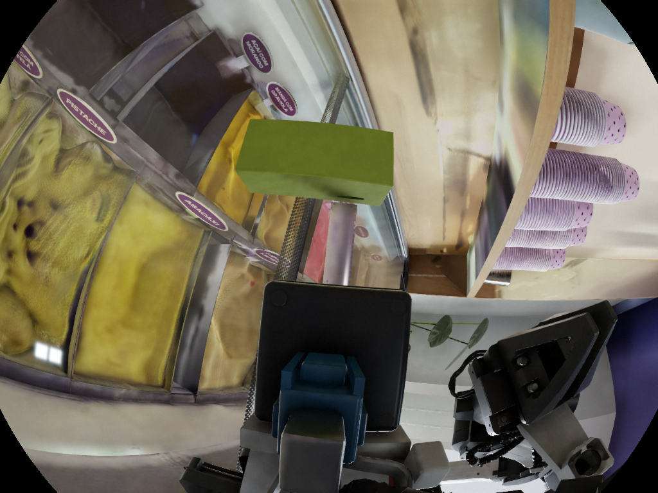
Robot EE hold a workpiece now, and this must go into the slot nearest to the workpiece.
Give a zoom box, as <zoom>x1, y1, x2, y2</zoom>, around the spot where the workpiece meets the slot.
<zoom>260, 170, 410, 320</zoom>
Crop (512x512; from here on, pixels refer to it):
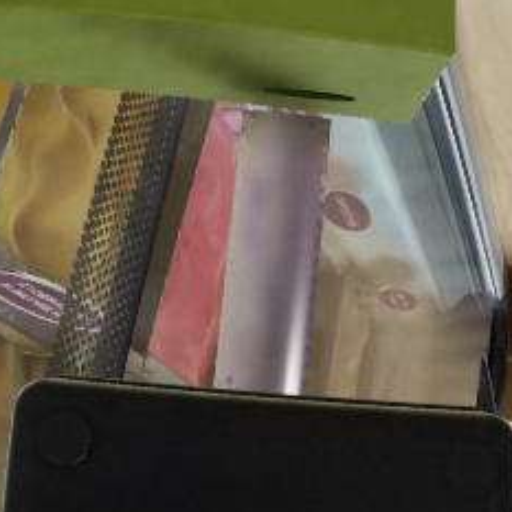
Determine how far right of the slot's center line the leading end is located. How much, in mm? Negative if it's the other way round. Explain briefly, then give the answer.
Leading end at [287, 115], slot at [310, 94]
Gap along the axis ≈ 3.1 mm
Pushed straight in, it lands at [288, 99]
Its miss has a component of 20.9 px left
Scale that way ≈ 5.47 px/mm
Offset = 20.9 / 5.47 = 3.8 mm
Final answer: -3.8
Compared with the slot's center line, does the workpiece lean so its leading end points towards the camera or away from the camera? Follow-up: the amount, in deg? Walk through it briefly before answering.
If it were straight, the workpiece would be seen about 69° from end-on
It's seen about 74° from end-on
Its back end leans 74 - 69 = 5° away from the camera, so its leading end points towards the camera
Final answer: towards, 5°
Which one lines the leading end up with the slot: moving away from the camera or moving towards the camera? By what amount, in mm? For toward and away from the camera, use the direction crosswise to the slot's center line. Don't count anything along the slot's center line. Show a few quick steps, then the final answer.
Leading end at [287, 115], slot at [310, 94]
Gap along the axis ≈ 3.1 mm
Pushed straight in, it lands at [288, 99]
Its miss has a component of 7.0 px away from the camera
Scale that way ≈ 2.06 px/mm
Offset = 7.0 / 2.06 = 3.4 mm
Final answer: towards, 3.4 mm
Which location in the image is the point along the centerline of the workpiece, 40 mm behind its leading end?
[265, 333]
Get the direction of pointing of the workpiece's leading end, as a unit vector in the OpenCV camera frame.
[0.10, -0.99, 0.10]
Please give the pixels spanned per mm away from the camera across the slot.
2.1
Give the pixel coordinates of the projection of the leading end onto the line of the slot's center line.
[308, 110]
